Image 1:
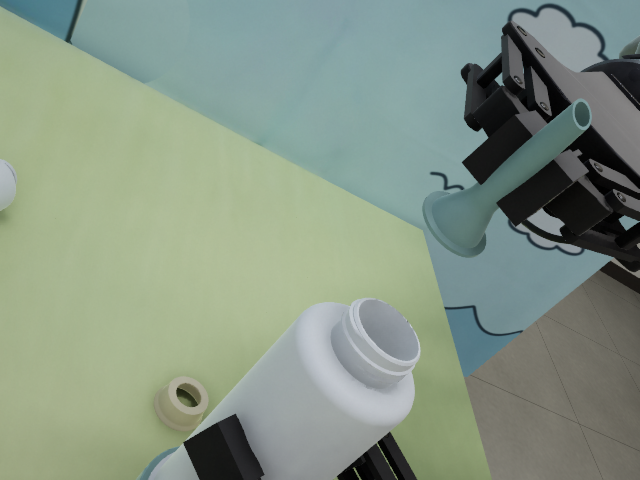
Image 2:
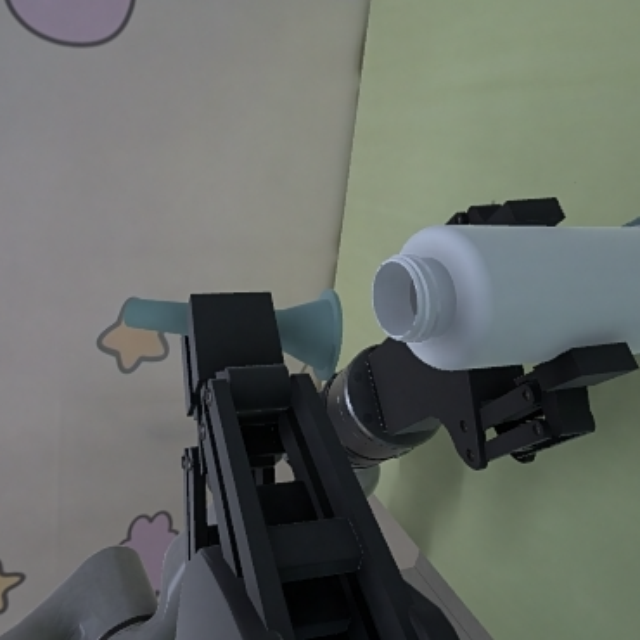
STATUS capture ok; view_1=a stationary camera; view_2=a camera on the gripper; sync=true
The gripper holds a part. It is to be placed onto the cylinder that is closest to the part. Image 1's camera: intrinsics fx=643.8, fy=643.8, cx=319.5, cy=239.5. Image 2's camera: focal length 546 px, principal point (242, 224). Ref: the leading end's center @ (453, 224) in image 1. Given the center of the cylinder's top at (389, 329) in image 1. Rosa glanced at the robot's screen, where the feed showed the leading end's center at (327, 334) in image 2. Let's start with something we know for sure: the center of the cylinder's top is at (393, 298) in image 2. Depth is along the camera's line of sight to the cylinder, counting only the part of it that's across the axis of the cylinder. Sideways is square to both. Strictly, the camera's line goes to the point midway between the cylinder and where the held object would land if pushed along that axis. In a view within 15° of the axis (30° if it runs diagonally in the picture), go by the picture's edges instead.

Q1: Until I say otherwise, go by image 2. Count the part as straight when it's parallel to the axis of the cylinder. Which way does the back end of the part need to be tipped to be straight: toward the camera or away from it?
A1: The back end needs to be tipped toward the camera.

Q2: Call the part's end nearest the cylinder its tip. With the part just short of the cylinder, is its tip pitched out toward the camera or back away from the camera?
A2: Out toward the camera

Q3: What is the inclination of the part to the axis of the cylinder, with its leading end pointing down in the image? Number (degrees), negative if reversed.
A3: +8.1

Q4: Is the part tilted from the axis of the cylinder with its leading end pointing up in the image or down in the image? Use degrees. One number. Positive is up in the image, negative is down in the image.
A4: -8.1

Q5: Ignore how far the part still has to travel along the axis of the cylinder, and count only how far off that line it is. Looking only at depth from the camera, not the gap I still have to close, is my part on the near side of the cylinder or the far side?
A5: It's on the near side.

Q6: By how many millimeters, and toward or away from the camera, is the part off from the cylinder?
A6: 14.8 mm toward the camera.

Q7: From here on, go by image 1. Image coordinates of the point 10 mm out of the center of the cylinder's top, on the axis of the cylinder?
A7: (411, 307)

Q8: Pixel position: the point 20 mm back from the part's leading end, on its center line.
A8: (503, 182)

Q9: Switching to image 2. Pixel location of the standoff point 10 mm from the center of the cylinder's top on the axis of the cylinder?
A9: (362, 299)

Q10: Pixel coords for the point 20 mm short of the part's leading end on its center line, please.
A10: (245, 325)

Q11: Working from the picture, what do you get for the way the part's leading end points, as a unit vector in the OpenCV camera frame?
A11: [0.98, 0.13, 0.13]

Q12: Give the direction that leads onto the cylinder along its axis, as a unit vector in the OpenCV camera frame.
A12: [0.94, 0.03, 0.34]

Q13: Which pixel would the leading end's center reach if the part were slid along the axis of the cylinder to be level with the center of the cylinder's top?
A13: (429, 329)

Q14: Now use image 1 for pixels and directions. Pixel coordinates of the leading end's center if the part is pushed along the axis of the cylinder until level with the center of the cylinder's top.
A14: (389, 291)
